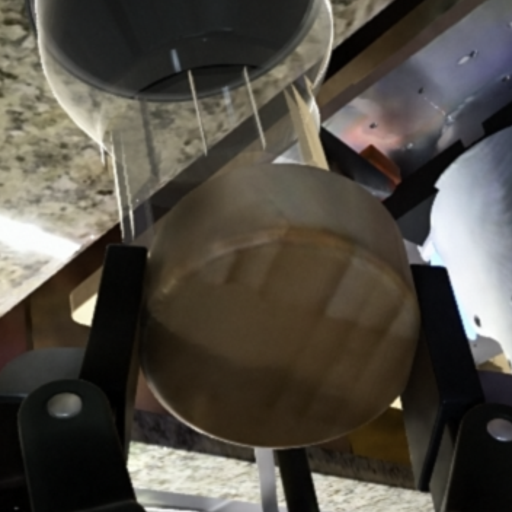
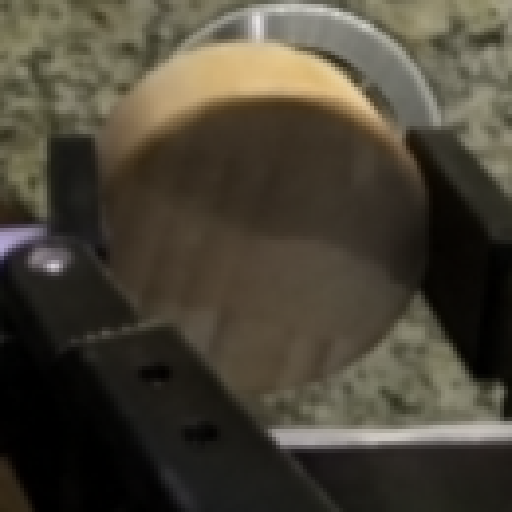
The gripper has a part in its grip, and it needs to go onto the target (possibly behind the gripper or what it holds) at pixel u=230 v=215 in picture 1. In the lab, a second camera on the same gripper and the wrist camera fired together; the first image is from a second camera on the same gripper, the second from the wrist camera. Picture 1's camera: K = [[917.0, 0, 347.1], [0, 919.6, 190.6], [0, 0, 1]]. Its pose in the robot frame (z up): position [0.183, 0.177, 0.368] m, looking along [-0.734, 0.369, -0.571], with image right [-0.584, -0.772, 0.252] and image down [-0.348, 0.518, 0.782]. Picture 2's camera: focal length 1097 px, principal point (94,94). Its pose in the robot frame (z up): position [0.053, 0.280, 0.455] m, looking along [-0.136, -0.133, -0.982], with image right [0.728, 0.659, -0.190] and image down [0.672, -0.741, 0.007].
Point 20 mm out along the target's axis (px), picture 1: (248,300)
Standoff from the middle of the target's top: 1.53 cm
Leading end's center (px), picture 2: (237,186)
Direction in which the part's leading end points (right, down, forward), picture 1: [-0.08, -0.54, 0.84]
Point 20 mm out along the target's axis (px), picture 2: (278,181)
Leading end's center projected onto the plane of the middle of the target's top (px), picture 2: (242,178)
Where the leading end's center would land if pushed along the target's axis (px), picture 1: (263,208)
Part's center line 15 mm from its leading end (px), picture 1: (280,322)
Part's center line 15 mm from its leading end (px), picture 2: (253,227)
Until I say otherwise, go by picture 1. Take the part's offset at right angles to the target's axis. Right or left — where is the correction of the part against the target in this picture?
Left
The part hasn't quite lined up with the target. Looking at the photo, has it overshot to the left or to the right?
It has overshot to the right.
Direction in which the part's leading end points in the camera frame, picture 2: [-0.04, -0.33, 0.94]
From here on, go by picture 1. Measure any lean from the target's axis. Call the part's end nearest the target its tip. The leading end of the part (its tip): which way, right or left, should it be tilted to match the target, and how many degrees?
Left, 8.0°
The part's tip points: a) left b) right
b
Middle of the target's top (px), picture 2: (281,171)
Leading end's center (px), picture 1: (279,271)
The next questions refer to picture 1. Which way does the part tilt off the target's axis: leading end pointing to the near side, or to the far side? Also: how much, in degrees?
Far side, 21.9°
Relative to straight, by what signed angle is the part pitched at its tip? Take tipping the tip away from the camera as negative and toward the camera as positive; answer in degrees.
-21.9°
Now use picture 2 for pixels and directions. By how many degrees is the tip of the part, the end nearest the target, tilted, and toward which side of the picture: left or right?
12.8° to the left
